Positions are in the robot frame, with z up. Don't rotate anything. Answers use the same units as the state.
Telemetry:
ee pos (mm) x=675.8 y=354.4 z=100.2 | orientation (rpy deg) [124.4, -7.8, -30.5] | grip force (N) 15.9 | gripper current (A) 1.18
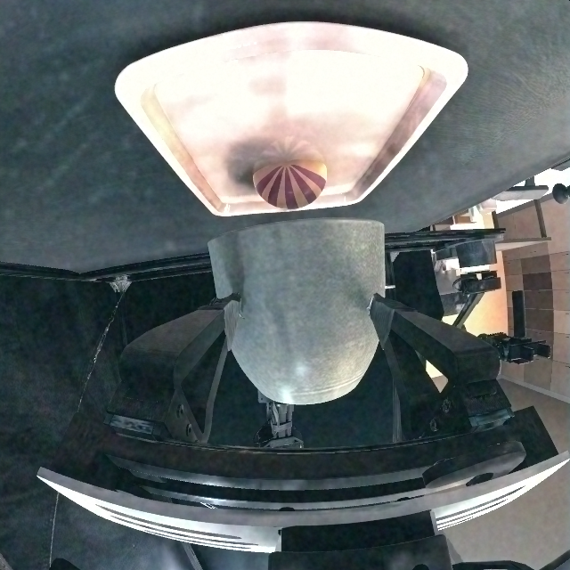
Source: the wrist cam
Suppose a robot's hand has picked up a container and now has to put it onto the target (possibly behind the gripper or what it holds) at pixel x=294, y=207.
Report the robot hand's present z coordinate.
100.2 mm
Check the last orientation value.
[124.4, -7.8, -30.5]
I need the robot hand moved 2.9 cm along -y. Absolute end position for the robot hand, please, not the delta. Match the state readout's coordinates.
x=675.8 y=325.4 z=100.2
